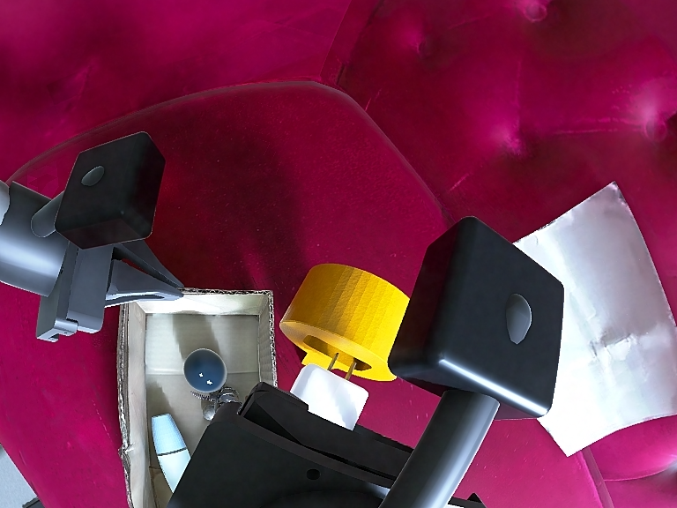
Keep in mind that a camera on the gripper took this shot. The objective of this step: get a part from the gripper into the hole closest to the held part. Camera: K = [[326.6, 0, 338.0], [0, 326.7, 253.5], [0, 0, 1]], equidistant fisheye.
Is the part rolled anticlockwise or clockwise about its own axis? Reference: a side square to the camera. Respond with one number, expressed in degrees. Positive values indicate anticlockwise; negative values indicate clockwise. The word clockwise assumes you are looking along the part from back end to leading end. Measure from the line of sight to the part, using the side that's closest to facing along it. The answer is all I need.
-13
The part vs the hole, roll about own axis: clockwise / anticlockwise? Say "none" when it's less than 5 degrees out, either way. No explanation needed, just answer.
none
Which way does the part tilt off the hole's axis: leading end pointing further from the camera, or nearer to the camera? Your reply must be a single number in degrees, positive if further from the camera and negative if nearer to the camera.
3
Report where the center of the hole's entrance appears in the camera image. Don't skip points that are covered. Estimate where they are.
(336, 354)
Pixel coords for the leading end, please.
(345, 358)
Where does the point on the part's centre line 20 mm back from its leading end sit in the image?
(332, 386)
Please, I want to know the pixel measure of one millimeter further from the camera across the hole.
0.4
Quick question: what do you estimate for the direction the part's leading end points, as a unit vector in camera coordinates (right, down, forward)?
[0.41, -0.74, 0.54]
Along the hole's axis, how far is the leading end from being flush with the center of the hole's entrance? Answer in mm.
1.5 mm
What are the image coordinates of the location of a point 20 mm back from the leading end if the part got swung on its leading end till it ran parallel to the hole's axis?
(332, 386)
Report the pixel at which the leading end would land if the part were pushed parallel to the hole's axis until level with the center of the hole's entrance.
(346, 356)
